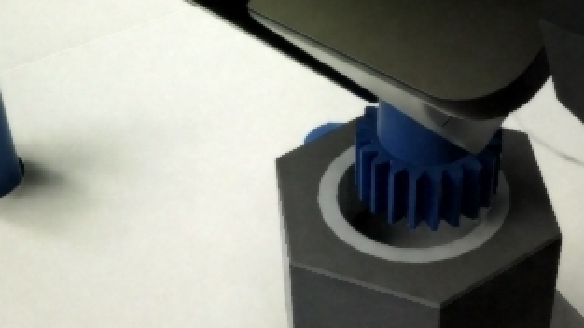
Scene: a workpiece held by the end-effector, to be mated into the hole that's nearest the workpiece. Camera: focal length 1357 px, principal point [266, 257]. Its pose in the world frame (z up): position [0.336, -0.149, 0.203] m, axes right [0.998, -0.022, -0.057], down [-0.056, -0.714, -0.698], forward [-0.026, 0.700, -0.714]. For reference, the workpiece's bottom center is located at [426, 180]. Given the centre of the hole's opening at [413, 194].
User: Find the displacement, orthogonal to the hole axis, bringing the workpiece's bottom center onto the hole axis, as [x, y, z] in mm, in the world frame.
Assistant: [-2.1, -1.1, 0.0]
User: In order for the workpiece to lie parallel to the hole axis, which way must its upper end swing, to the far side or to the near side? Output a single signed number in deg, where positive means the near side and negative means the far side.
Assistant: 0
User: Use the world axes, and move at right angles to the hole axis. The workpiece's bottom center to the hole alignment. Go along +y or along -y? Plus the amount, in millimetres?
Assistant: -y, 1.1 mm
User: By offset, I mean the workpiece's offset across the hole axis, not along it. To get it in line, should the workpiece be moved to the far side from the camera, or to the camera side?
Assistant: To the camera side, 1.4 mm.
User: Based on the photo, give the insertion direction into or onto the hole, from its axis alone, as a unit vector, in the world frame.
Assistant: [0.00, 0.00, -1.00]
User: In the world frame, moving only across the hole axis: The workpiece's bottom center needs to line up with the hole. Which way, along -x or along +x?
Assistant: -x
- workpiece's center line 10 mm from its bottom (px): [428, 133]
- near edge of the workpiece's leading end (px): [424, 231]
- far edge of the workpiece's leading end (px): [427, 134]
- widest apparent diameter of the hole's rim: 154 px
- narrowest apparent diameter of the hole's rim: 105 px
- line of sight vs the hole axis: 47 degrees
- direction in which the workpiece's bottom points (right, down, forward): [0.04, 0.69, 0.72]
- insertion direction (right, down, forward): [0.06, 0.70, 0.71]
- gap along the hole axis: 1.6 mm
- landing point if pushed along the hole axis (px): [425, 188]
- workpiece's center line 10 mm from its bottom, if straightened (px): [427, 132]
